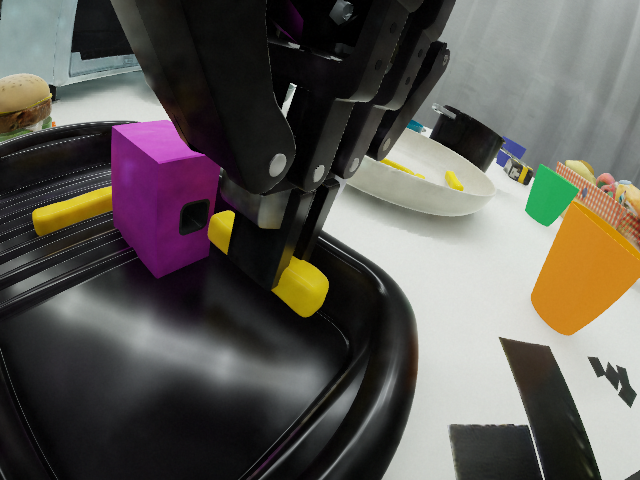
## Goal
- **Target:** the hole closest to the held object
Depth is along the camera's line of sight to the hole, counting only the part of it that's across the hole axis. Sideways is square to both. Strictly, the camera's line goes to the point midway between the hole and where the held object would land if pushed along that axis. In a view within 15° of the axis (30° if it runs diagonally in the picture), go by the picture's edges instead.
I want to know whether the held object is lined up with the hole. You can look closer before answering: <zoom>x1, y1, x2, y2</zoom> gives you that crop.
<zoom>160, 160, 260, 260</zoom>
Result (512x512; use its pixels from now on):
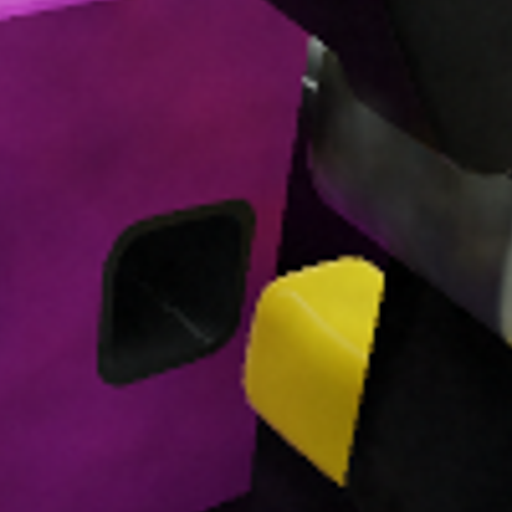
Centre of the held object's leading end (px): (286, 314)
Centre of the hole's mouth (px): (176, 292)
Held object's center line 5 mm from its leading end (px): (327, 346)
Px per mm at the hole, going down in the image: 12.3
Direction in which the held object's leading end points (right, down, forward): [-0.79, -0.51, 0.34]
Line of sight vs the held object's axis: 52.3°
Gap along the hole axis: 9.8 mm
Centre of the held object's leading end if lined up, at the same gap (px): (248, 351)
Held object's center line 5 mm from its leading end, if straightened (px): (326, 346)
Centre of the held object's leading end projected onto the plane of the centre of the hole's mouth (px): (213, 257)
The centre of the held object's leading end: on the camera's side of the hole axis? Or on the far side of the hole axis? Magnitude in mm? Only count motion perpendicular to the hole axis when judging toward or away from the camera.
1.0 mm to the far side
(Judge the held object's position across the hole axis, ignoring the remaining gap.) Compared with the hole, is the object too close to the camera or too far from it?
Too far
